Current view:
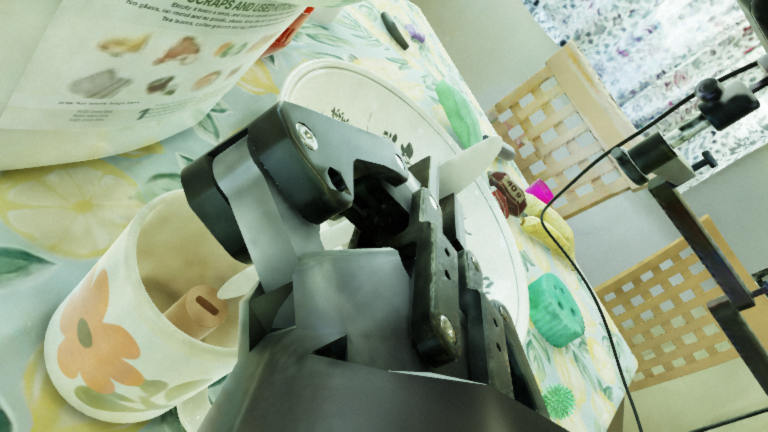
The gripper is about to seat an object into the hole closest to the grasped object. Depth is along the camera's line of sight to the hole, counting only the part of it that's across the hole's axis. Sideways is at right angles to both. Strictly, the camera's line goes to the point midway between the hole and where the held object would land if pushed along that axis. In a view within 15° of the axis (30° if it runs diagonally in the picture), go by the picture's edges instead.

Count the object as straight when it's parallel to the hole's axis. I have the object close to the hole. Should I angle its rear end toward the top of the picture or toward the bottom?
Top
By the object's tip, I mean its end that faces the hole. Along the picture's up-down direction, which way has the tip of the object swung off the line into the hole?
Upward
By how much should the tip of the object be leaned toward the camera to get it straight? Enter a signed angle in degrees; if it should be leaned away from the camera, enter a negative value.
-5°
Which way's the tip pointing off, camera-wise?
Toward the camera.
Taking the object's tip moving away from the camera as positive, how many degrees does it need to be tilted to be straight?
5°
